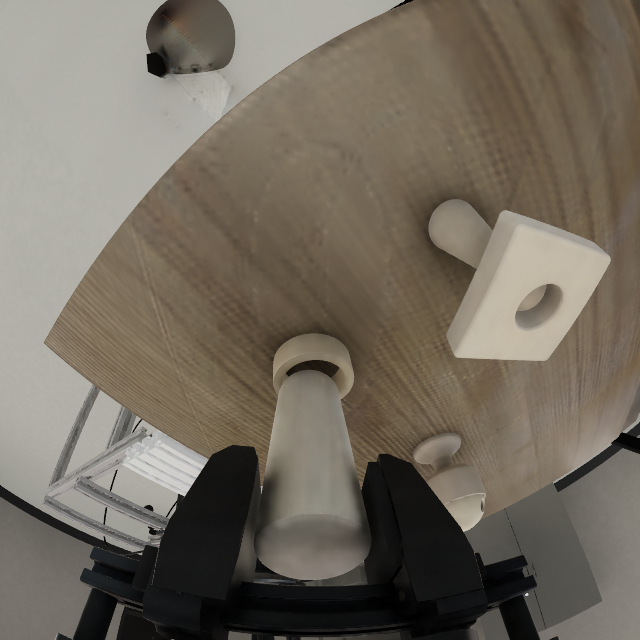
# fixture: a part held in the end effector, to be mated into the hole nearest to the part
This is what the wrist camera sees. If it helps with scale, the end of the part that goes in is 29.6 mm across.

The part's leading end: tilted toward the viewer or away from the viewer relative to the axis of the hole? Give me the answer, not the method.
Away
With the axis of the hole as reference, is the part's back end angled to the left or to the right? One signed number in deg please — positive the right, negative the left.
0
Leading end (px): (308, 397)
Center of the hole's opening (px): (314, 384)
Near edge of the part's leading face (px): (306, 369)
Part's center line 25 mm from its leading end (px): (310, 423)
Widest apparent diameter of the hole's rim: 64 px
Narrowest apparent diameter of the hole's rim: 43 px
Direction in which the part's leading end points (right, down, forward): [-0.06, -0.20, 0.98]
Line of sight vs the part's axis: 26°
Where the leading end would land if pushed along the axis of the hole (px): (307, 384)
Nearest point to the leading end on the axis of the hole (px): (315, 397)
